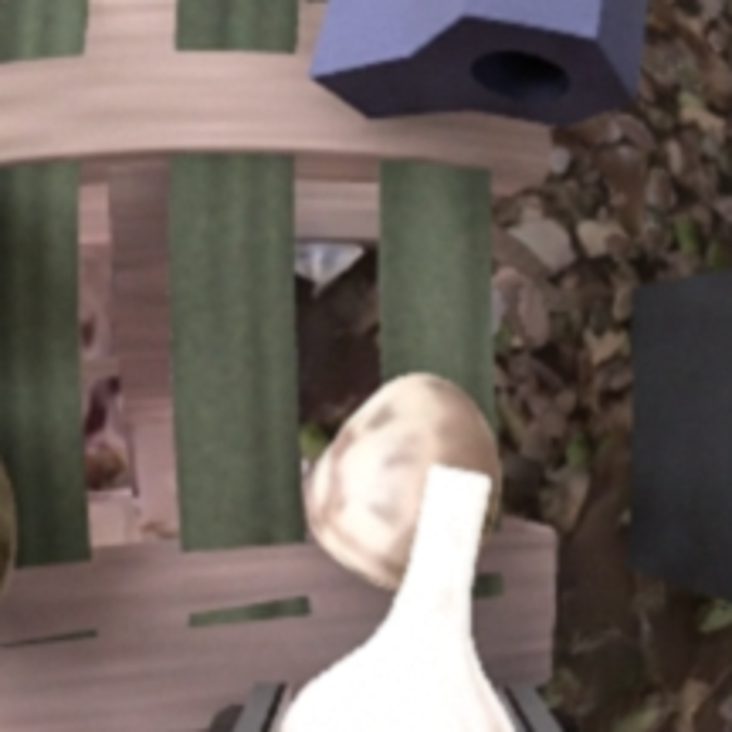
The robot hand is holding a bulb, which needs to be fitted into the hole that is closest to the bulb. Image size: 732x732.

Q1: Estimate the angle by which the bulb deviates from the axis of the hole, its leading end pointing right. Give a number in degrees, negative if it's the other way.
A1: 0
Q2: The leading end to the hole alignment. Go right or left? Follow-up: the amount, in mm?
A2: left, 2.2 mm
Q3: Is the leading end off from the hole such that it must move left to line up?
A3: yes
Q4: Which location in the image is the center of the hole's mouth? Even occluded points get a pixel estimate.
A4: x=520, y=76
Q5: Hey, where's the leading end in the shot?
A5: x=461, y=469
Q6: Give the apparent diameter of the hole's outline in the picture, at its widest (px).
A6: 101 px
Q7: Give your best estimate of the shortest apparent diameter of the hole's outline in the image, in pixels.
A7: 47 px
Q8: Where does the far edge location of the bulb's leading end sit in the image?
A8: x=460, y=469
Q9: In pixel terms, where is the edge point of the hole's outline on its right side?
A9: x=570, y=86
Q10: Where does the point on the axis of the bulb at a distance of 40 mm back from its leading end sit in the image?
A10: x=418, y=683
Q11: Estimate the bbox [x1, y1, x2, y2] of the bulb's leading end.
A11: [429, 463, 492, 476]
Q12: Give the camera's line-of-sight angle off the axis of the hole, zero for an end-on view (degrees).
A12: 60°
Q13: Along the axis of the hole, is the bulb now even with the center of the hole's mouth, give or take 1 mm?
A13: no
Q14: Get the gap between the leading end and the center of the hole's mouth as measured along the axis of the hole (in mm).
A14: 78.5 mm
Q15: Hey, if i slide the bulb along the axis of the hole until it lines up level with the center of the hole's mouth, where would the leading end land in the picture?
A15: x=532, y=78
